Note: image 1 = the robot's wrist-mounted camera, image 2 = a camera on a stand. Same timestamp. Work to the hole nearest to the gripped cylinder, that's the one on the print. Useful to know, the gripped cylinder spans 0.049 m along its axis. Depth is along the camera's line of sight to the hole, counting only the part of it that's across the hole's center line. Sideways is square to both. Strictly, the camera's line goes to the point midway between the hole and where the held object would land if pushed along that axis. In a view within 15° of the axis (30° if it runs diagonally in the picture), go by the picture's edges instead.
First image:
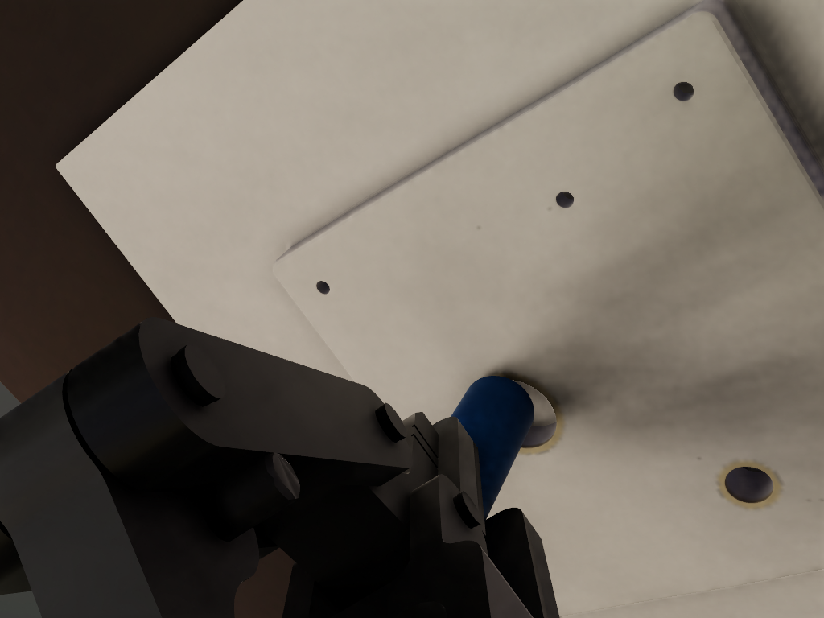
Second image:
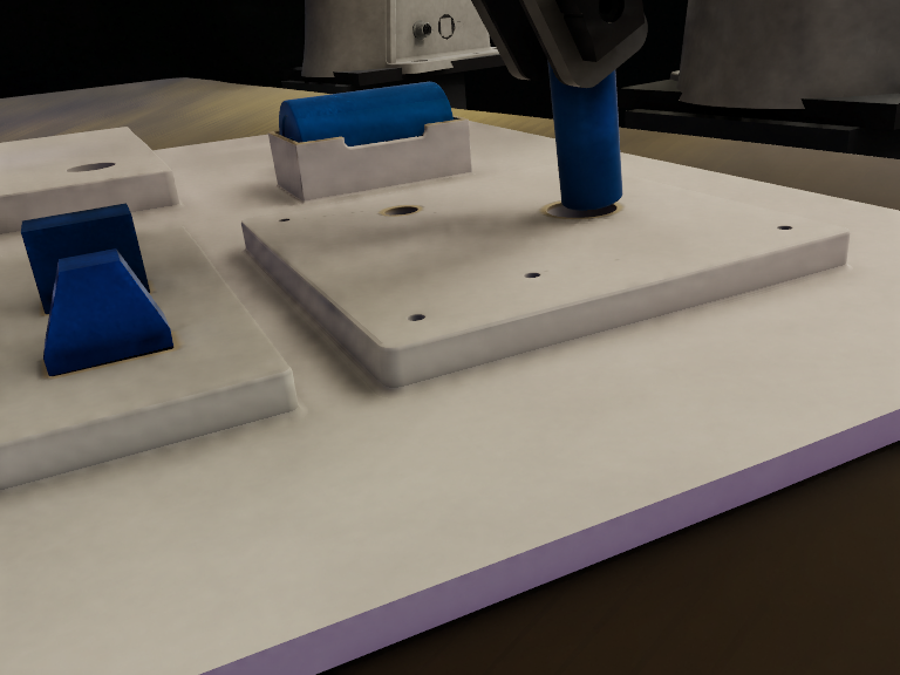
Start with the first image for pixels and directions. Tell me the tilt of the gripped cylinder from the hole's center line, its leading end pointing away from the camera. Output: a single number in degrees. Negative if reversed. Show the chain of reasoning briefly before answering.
If it were straight, the gripped cylinder would be seen about 42° from end-on
It's seen about 35° from end-on
Its back end leans 42 - 35 = 7° nearer to the camera, so its leading end points further from the camera
=> 7
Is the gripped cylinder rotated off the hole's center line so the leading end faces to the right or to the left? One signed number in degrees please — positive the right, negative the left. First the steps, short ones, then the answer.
Leading end at (499, 406)
10 mm back along its center line: (486, 431)
If it were straight, that would be at (483, 434)
The difference has a component of 1.2 px to the right
At about 4.9 px/mm, that's 1.2 / 4.9 = 0.2 mm
Its back end leans asin(0.2 / 10) = 1° that way, so its leading end points to the left
=> -1
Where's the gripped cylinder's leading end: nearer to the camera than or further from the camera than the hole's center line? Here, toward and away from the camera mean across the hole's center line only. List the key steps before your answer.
The first image: leading end at (499, 406), hole at (516, 414)
The second image: leading end at (592, 200), hole at (581, 208)
Let g be the gap along the axis, d the offset away from the first image's camera, and s the offset to the right in the first image
s ≈ -3.9 mm
In the first image it looks 0.3 mm out along the axis: 0.66 g + 0.75 d + 0.01 s = 0.3
In the second image it looks 1.8 mm out along the axis: 0.97 g + 0.22 d + 0.1 s = 1.8
Solving: g = 2.7 mm, d = -1.9 mm
=> Nearer
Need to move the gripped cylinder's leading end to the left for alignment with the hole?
No
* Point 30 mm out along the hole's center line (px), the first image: (465, 504)
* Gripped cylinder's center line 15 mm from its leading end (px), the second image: (587, 142)
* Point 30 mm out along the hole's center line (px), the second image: (579, 88)
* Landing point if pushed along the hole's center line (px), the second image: (592, 211)
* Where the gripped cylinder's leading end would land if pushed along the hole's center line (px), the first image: (503, 399)
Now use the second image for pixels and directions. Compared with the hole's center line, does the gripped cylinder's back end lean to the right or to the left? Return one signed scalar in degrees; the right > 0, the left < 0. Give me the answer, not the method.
-4
